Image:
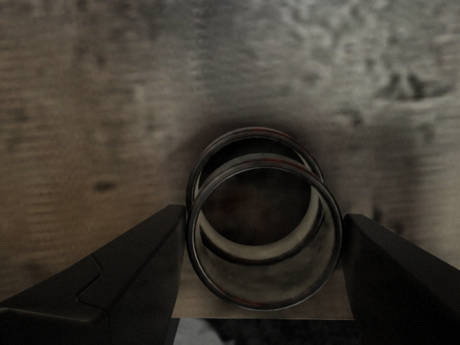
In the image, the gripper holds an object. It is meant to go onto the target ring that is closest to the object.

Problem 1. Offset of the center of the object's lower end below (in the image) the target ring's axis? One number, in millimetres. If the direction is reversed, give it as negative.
6.0
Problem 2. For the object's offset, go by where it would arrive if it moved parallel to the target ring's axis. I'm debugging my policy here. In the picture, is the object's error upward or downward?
Downward
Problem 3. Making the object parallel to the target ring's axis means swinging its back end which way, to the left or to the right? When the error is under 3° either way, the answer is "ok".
ok
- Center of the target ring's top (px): (256, 200)
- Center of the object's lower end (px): (261, 223)
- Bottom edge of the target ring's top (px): (255, 268)
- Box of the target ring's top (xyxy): [185, 128, 327, 268]
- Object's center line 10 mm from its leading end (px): (264, 235)
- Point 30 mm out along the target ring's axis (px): (262, 231)
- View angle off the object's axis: 16°
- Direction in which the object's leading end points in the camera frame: [0.01, -0.16, 0.99]
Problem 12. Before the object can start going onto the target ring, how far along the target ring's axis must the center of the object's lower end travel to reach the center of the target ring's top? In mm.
Can't tell exactly when looking along the axis: roughly 0 to 7 mm. A look from the side would settle it.
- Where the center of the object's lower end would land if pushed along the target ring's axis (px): (261, 222)
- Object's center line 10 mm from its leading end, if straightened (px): (264, 234)
